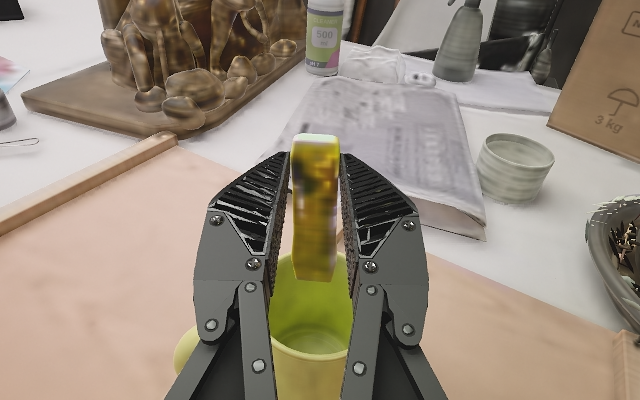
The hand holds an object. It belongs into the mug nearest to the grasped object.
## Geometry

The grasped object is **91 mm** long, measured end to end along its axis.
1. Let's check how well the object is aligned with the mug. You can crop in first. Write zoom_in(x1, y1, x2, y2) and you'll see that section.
zoom_in(190, 110, 480, 400)
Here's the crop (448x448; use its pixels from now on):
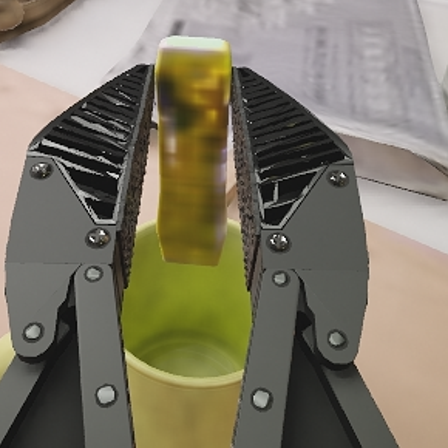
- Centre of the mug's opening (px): [197, 286]
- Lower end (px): [191, 258]
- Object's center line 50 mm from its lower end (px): [192, 156]
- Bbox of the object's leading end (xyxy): [161, 247, 220, 269]
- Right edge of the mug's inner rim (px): [293, 295]
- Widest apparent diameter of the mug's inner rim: 193 px
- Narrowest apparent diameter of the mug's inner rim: 160 px
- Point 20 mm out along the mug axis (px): [201, 252]
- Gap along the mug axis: 2.4 mm
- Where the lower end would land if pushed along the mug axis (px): [191, 262]
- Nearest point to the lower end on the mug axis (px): [198, 282]
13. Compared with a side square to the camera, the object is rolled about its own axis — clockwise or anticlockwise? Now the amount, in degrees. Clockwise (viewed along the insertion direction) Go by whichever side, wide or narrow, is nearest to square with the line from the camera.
Clockwise, 6°
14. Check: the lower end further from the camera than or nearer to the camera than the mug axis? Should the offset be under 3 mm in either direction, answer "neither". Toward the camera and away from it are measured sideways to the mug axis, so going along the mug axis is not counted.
Further
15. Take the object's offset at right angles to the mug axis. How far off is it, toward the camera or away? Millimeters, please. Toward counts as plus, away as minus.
-11.4 mm
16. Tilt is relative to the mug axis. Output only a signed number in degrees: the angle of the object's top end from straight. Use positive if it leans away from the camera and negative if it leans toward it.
4
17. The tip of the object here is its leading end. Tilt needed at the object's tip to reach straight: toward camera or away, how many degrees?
Away, 4°
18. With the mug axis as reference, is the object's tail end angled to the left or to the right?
Left
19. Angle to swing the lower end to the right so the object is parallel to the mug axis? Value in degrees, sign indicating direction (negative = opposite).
-3
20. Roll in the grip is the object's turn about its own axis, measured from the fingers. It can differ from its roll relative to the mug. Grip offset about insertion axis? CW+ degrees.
+6°
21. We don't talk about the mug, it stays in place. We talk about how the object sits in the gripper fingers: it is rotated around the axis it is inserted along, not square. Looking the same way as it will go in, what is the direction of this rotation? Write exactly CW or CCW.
CW
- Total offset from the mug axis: 11.8 mm
